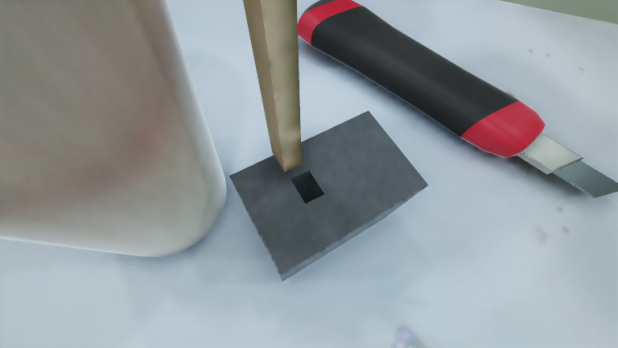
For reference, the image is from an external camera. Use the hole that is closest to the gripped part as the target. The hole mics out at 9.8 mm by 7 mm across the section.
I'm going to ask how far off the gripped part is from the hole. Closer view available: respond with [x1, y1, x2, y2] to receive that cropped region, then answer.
[200, 90, 370, 260]
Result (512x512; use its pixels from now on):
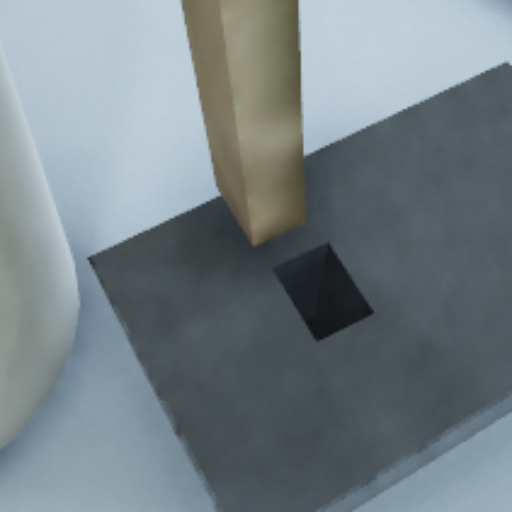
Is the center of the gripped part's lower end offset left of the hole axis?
Yes
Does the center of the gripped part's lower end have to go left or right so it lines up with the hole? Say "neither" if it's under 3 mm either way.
Right
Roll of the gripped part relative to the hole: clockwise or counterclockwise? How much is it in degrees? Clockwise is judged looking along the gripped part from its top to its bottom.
Clockwise, 1°
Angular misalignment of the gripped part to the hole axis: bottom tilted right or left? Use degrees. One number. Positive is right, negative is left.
5
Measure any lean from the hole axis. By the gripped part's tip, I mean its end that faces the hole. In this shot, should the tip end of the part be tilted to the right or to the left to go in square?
It should be tilted to the left.
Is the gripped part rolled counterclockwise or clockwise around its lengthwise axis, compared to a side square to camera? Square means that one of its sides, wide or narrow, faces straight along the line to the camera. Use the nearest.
Counterclockwise
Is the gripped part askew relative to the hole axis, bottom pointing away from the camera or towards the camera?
Towards
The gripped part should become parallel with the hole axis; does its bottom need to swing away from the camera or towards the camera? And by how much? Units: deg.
Away, 7°
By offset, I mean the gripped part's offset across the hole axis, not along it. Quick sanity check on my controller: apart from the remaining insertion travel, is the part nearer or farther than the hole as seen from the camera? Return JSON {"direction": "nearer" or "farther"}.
{"direction": "farther"}
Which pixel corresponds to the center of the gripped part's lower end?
(260, 205)
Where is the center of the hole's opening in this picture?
(322, 290)
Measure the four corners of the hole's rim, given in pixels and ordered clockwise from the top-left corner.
(271, 268), (327, 240), (374, 313), (317, 344)
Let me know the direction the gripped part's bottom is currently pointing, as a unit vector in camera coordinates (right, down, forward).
[-0.01, 0.52, 0.86]
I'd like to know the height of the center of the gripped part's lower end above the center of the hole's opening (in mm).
5.1 mm
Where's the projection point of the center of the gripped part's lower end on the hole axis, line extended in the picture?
(326, 272)
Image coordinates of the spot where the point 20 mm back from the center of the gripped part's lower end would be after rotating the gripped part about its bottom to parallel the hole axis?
(261, 92)
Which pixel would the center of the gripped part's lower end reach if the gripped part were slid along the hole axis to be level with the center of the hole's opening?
(260, 226)
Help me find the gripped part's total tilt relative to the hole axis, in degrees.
8°
